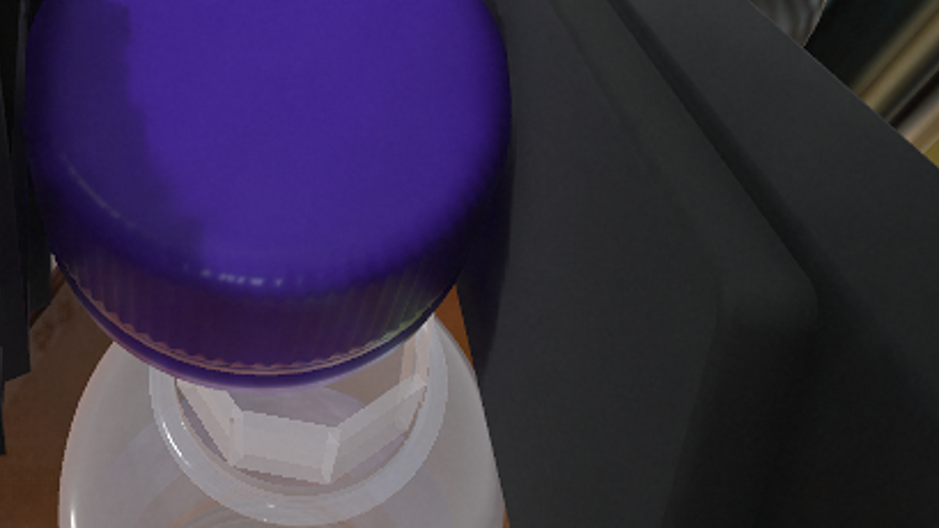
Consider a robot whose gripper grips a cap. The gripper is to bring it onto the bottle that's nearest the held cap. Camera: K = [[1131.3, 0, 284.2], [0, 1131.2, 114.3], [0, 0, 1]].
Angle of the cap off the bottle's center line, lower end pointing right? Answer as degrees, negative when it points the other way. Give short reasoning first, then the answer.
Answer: Lower end at [260, 193]
10 mm back along its center line: [265, 116]
If it were straight, that would be at [263, 116]
The difference has a component of 2.1 px right
At about 15.66 px/mm, that's 2.1 / 15.66 = 0.1 mm
Its upper end leans asin(0.1 / 10) = 1° that way, so its lower end points left
Final answer: -1
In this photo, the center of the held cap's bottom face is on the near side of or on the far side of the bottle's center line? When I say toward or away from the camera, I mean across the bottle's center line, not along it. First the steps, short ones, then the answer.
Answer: Lower end at [260, 193], bottle at [306, 311]
Gap along the axis ≈ 25.9 mm
Pushed straight on, it lands at [253, 336]
Its miss has a component of 30.3 px to the near side
Scale that way ≈ 10.27 px/mm
Offset = 30.3 / 10.27 = 3.0 mm
Final answer: Near side
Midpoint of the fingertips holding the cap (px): [266, 74]
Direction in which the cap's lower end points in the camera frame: [-0.06, 0.55, 0.83]
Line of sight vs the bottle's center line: 24°
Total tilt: 1°
